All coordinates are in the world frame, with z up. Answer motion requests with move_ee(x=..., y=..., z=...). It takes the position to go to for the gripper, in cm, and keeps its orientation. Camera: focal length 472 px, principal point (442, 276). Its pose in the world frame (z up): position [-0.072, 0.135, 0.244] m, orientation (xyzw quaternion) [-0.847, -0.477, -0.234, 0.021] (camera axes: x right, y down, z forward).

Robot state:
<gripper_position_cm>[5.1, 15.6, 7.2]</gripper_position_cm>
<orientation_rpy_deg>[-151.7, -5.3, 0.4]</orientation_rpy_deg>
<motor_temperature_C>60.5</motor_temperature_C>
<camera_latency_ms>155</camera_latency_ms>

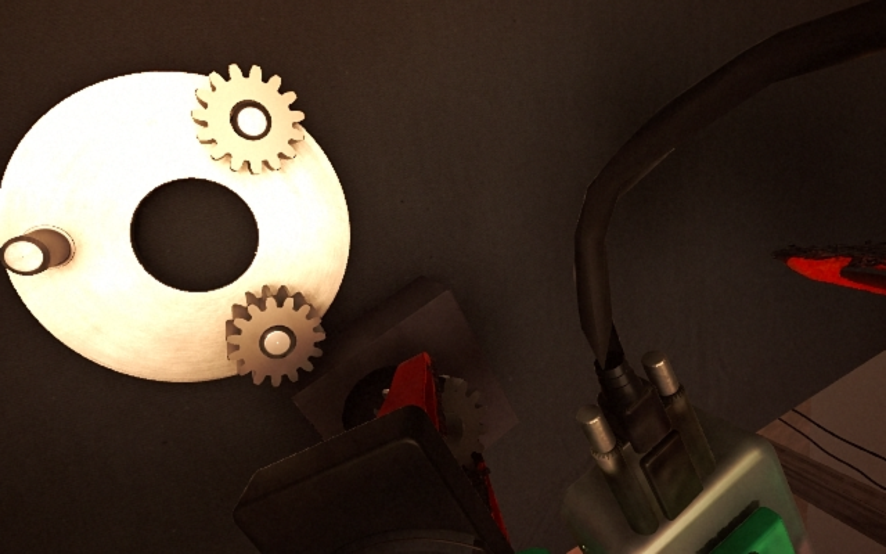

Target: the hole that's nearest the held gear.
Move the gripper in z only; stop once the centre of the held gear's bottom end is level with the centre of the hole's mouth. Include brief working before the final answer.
Now at [5.1, 15.6, 7.2]
Move by [0.0, 0.0, -2.9]
x: 5.1 + 0.0 = 5.1
y: 15.6 + 0.0 = 15.6
z: 7.2 - 2.9 = 4.3
Final answer: move_ee(x=5.1, y=15.6, z=4.3)
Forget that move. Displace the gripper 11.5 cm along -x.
move_ee(x=-6.4, y=15.6, z=7.2)
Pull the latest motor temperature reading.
60.5 C
